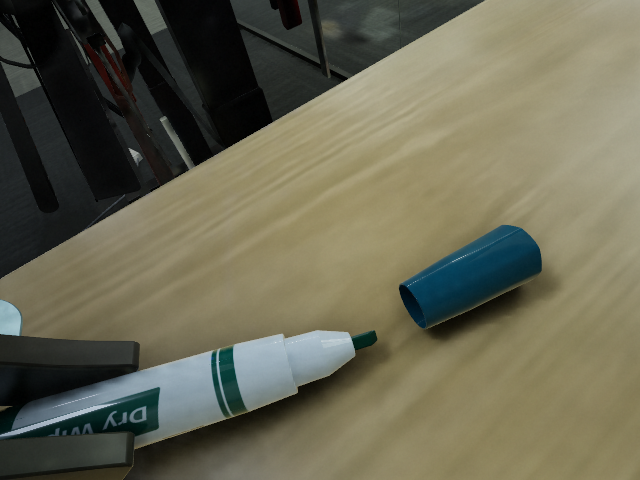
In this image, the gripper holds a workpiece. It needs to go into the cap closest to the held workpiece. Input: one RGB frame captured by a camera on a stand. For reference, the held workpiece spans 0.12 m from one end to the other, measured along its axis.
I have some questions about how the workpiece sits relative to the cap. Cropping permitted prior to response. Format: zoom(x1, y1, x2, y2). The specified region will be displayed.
zoom(290, 240, 470, 420)
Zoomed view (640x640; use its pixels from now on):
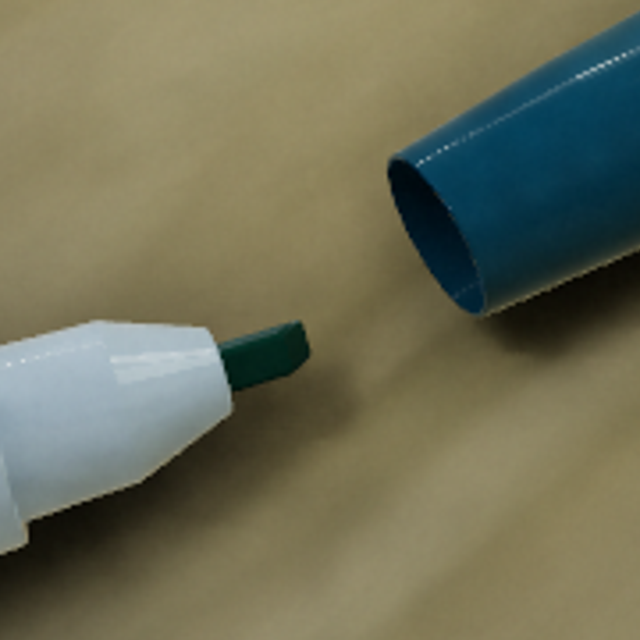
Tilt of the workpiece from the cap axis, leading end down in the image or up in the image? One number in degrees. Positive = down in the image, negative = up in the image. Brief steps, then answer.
Leading end at (310, 339)
20 mm back along its center line: (59, 415)
If it were straight, that would be at (76, 462)
The difference has a component of 49.0 px up in the image
At about 13.83 px/mm, that's 49.0 / 13.83 = 3.5 mm
Its tail end leans asin(3.5 / 20) = 10° that way, so its leading end points down in the image
Answer: 10
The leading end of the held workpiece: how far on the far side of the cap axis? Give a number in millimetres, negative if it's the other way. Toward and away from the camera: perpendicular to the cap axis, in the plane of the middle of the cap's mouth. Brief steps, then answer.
Leading end at (310, 339), cap at (434, 235)
Gap along the axis ≈ 11.9 mm
Pushed straight in, it lands at (444, 270)
Its miss has a component of 8.2 px away from the camera
Scale that way ≈ 3.43 px/mm
Offset = 8.2 / 3.43 = 2.4 mm
Answer: 2.4
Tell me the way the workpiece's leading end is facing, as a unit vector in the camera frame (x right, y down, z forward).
[0.96, -0.26, 0.10]
